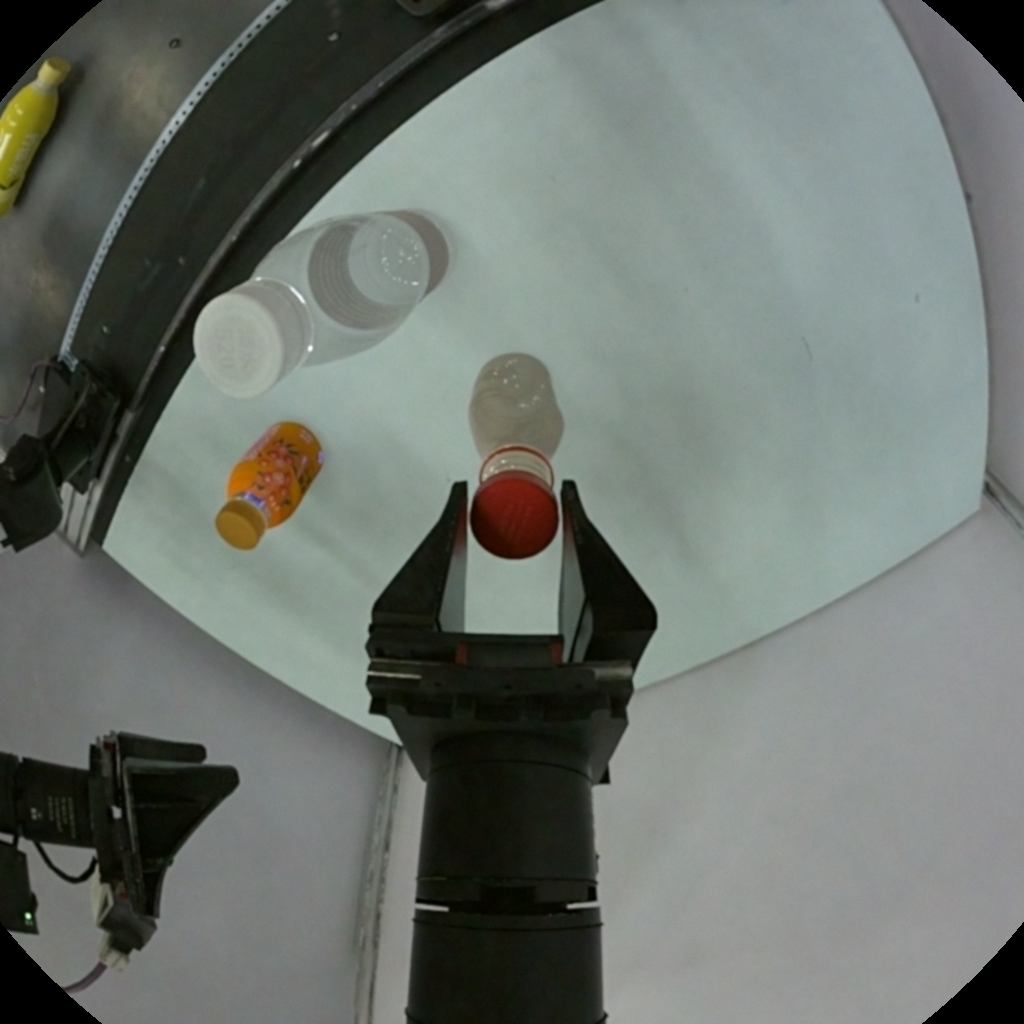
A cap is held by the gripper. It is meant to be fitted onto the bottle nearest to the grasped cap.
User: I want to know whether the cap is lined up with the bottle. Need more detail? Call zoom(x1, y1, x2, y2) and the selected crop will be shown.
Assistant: zoom(420, 390, 620, 590)
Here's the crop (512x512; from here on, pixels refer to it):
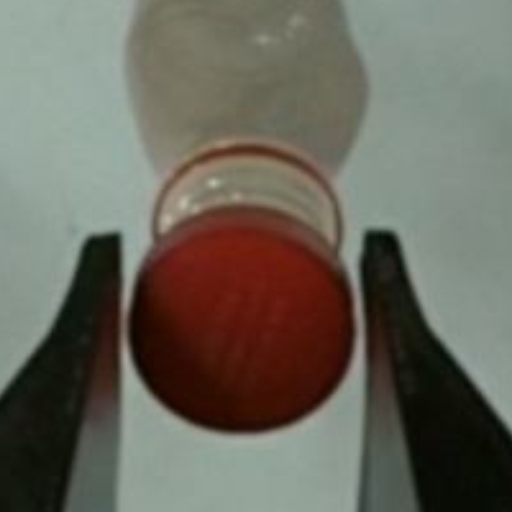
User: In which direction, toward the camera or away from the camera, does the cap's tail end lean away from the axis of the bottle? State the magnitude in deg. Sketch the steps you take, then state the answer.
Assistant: If it were straight, the cap would be seen about 39° from end-on
It's seen about 25° from end-on
Its tail end leans 39 - 25 = 14° toward the camera, so its leading end points away from the camera
So: Toward, 14°
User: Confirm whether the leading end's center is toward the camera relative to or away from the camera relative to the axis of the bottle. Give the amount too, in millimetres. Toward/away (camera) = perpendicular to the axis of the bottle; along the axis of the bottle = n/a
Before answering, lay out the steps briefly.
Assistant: Leading end at [242, 309], bottle at [246, 266]
Gap along the axis ≈ 26.4 mm
Pushed straight on, it lands at [244, 224]
Its miss has a component of 41.4 px toward the camera
Scale that way ≈ 4.1 px/mm
Offset = 41.4 / 4.1 = 10.1 mm
So: Toward, 10.1 mm
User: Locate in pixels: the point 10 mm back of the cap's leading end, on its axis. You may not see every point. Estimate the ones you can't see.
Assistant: [241, 334]
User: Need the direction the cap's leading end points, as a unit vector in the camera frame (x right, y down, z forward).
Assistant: [0.03, -0.43, 0.90]
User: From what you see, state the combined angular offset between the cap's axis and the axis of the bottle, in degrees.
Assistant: 13°
